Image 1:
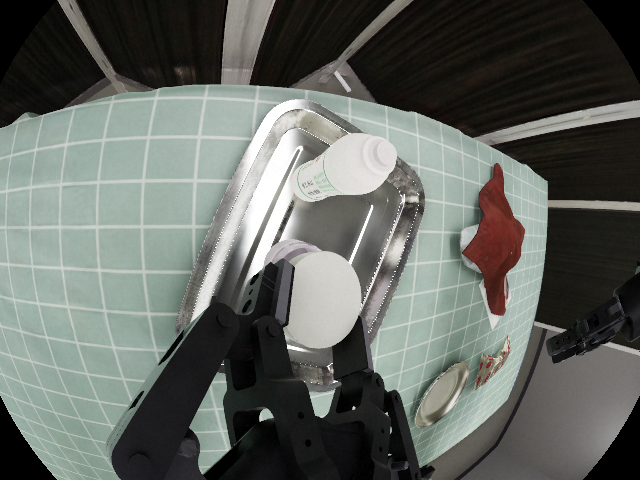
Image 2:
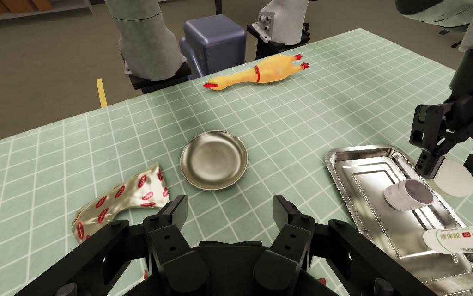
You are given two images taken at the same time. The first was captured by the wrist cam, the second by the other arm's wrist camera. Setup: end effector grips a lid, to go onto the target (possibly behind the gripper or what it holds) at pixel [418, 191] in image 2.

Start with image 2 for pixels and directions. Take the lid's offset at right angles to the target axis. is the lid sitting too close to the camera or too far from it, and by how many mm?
too far from the camera, 6 mm
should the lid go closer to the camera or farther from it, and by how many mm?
closer to the camera, 6 mm
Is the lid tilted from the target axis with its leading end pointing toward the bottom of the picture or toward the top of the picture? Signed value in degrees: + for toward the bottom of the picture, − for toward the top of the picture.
-14
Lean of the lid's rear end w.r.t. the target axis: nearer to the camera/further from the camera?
Nearer
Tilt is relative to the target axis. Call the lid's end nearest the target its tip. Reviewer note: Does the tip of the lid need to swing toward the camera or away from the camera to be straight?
The tip needs to swing 11° toward the camera.
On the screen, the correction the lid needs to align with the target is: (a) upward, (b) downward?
(b) downward
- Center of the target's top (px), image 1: [304, 276]
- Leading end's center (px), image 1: [314, 298]
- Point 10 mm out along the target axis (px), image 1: [308, 279]
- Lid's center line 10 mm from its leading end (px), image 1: [324, 300]
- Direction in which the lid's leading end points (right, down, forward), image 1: [-0.58, 0.11, 0.81]
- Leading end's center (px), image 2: [443, 178]
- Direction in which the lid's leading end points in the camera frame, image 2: [0.08, 0.29, 0.95]
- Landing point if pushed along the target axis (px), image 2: [418, 187]
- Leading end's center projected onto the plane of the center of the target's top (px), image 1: [295, 282]
